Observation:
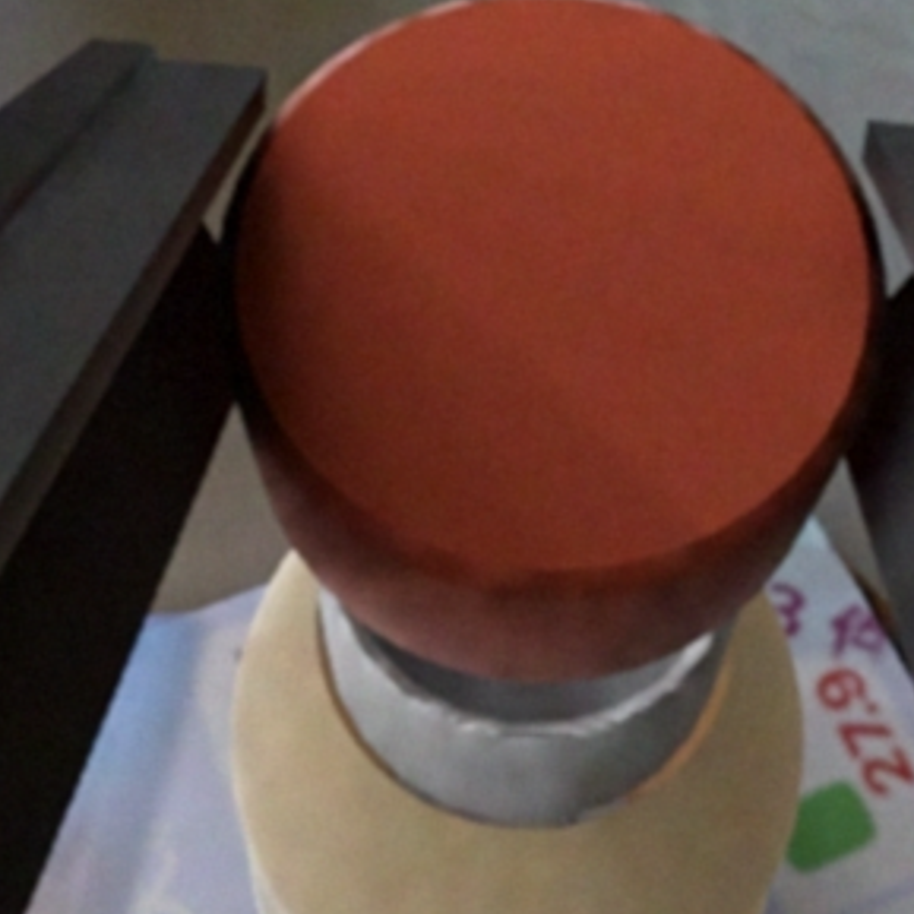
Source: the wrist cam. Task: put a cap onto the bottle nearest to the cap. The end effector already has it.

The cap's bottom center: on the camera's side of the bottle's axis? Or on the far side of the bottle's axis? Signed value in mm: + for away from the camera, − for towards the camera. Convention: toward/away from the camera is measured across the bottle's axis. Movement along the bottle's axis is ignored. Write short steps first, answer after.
Bottom at [539, 383], bottle at [531, 528]
Gap along the axis ≈ 27.7 mm
Pushed straight on, it lands at [526, 552]
Its miss has a component of 24.0 px towards the camera
Scale that way ≈ 11.44 px/mm
Offset = 24.0 / 11.44 = 2.1 mm
Final answer: -2.1
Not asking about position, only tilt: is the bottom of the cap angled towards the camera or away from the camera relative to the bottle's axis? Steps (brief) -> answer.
If it were straight, the cap would be seen about 30° from end-on
It's seen about 22° from end-on
Its back end leans 30 - 22 = 8° towards the camera, so its bottom points away from the camera
Final answer: away
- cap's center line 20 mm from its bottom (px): [551, 254]
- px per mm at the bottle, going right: 12.1
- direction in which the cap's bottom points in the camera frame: [-0.01, 0.52, 0.85]
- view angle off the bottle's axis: 25°
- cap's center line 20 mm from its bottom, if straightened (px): [552, 215]
